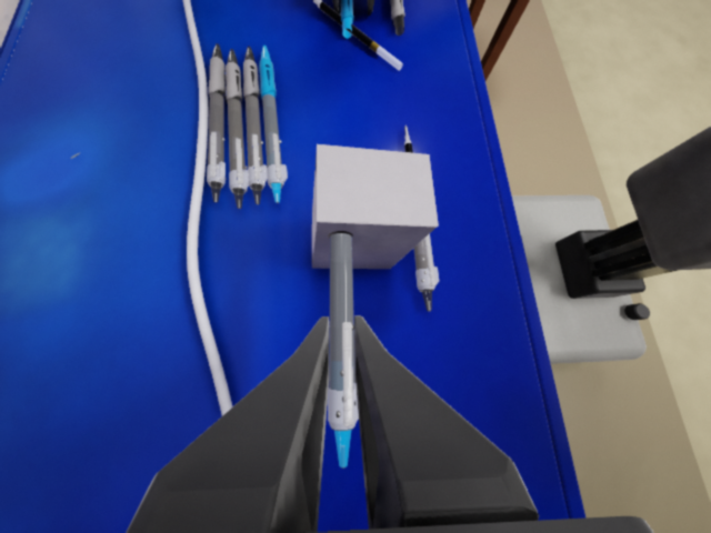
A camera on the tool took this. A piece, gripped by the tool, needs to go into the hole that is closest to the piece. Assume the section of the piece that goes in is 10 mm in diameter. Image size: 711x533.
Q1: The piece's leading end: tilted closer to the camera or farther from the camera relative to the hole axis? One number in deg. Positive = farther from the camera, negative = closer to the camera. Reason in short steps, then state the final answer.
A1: If it were straight, the piece would be seen about 68° from end-on
It's seen about 69° from end-on
Its rear end leans 69 - 68 = 1° farther from the camera, so its leading end points closer to the camera
=> -1
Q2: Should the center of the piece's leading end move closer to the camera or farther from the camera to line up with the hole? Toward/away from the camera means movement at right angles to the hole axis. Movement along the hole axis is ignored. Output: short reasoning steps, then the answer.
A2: Leading end at (340, 237), hole at (340, 236)
Gap along the axis ≈ 1.6 mm
Pushed straight in, it lands at (340, 233)
Its miss has a component of 2.1 px closer to the camera
Scale that way ≈ 0.84 px/mm
Offset = 2.1 / 0.84 = 2.5 mm
=> farther
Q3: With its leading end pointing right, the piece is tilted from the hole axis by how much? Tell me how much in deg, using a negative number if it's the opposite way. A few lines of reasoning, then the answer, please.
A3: Leading end at (340, 237)
50 mm back along its center line: (342, 352)
If it were straight, that would be at (343, 352)
The difference has a component of 1.4 px left
At about 2.47 px/mm, that's 1.4 / 2.47 = 0.6 mm
Its rear end leans asin(0.6 / 50) = 1° that way, so its leading end points right
=> 1
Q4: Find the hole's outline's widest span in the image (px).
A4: 25 px
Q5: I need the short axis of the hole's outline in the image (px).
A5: 10 px
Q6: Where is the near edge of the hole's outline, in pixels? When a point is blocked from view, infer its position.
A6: (340, 230)
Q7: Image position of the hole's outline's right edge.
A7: (353, 235)
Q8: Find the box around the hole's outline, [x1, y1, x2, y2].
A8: [327, 230, 353, 240]
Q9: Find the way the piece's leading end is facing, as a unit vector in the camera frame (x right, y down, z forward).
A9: [-0.03, -0.97, 0.26]
